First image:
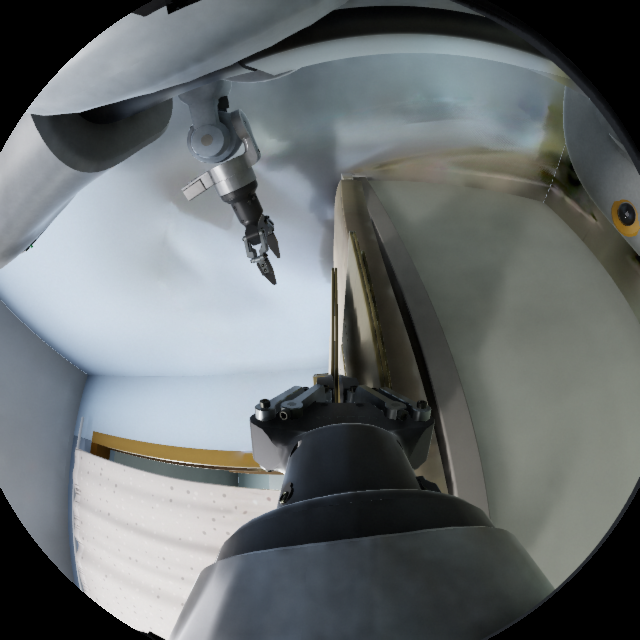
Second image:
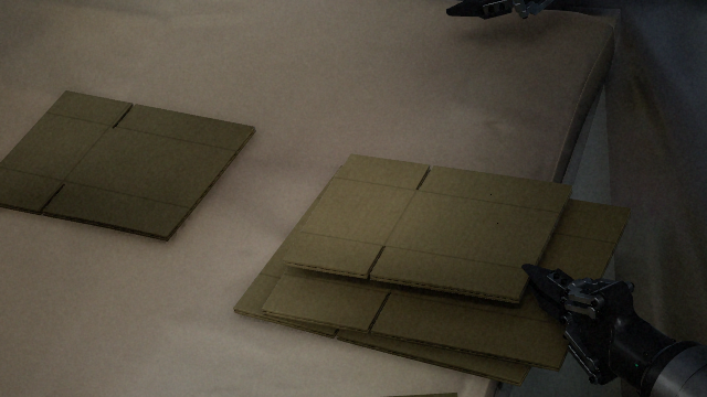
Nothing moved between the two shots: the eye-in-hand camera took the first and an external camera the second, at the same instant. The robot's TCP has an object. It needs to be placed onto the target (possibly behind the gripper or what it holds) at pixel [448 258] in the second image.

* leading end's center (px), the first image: (334, 371)
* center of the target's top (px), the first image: (354, 370)
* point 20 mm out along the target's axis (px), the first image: (339, 372)
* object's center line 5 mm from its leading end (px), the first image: (330, 371)
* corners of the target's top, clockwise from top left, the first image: (348, 230), (391, 459), (355, 451), (341, 339)
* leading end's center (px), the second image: (430, 228)
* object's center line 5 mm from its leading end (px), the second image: (430, 223)
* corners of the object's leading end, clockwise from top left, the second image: (350, 158), (573, 192), (519, 305), (282, 265)
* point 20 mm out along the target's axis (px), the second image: (446, 241)
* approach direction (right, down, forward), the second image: [0.11, 0.77, 0.62]
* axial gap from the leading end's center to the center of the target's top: 25.0 mm
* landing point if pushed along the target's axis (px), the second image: (433, 249)
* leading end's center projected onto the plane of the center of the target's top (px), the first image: (353, 369)
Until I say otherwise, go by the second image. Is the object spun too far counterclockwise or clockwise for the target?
Counterclockwise
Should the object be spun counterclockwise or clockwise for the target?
Clockwise
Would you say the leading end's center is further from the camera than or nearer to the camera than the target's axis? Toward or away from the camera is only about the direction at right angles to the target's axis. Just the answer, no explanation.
further
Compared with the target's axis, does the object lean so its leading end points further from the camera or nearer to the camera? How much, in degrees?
nearer, 5°
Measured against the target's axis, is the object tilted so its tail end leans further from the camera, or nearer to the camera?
further
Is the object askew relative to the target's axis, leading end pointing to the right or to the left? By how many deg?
left, 4°
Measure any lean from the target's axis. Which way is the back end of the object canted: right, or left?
It's canted right.
